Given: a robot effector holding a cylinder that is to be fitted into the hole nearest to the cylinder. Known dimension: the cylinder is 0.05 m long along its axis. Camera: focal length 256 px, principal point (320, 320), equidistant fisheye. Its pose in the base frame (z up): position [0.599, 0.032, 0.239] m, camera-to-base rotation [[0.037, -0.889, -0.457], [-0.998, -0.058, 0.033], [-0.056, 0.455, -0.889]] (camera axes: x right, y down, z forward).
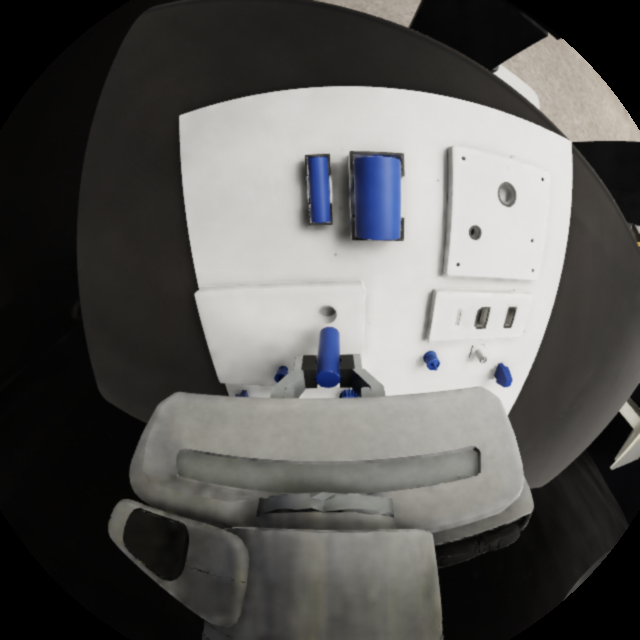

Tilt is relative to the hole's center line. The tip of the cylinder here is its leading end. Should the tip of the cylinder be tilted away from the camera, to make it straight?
Yes
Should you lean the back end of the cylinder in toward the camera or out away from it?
toward
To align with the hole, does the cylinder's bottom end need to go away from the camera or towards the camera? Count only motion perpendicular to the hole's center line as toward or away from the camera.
Towards
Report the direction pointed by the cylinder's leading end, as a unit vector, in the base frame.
[0.10, 0.01, -0.99]
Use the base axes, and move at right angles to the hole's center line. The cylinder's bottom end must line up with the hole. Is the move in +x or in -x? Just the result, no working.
+x
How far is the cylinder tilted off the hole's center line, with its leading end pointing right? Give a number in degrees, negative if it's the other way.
0
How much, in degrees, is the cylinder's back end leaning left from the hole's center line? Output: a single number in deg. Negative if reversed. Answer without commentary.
0
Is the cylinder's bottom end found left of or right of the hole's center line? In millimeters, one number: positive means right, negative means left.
3.4
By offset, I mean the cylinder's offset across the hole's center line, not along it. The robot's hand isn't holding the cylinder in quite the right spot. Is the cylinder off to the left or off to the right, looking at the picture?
It's off to the right.
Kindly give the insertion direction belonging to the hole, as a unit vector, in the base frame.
[0.00, 0.00, -1.00]
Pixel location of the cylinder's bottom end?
(329, 334)
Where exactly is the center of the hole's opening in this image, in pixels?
(326, 314)
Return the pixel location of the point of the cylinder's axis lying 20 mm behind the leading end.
(328, 350)
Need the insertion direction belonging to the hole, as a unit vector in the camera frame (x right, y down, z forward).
[0.06, -0.45, 0.89]
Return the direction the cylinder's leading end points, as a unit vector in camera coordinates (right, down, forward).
[0.05, -0.54, 0.84]
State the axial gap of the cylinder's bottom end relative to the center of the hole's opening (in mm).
16.8
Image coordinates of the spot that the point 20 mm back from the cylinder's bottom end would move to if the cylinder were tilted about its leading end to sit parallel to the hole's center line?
(328, 348)
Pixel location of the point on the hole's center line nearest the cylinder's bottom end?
(325, 324)
